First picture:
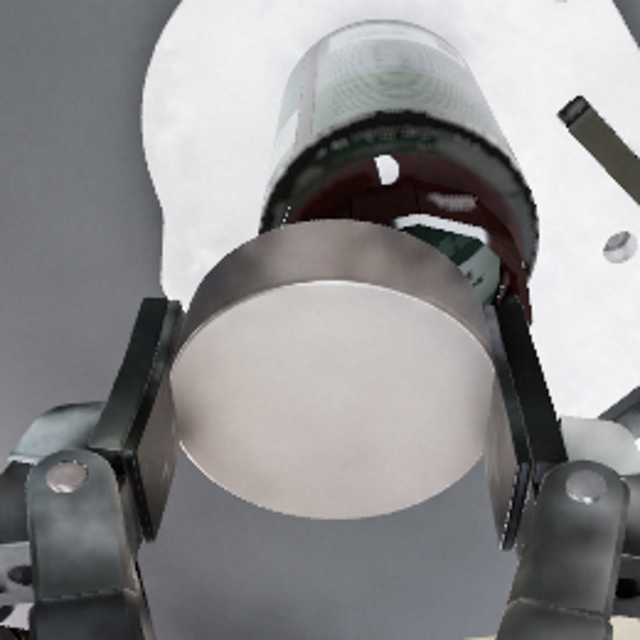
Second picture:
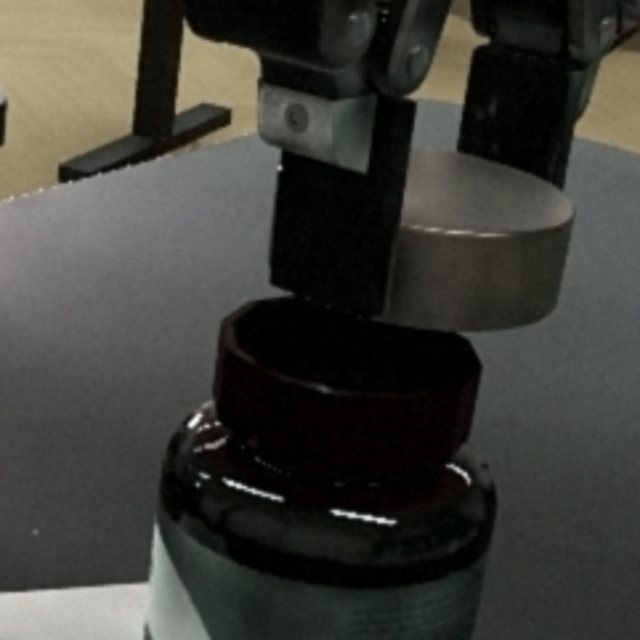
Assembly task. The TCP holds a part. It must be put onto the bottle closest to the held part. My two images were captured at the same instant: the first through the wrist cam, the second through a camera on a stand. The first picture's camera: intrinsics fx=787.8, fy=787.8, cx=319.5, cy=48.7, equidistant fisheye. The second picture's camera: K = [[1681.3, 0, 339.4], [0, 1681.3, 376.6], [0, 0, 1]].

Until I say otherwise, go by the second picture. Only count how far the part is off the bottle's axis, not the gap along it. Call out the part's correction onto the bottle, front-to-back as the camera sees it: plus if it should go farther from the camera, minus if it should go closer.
-11 mm
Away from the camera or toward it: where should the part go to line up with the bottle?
Toward it
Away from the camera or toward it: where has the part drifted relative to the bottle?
Away from it
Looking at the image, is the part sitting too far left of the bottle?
No
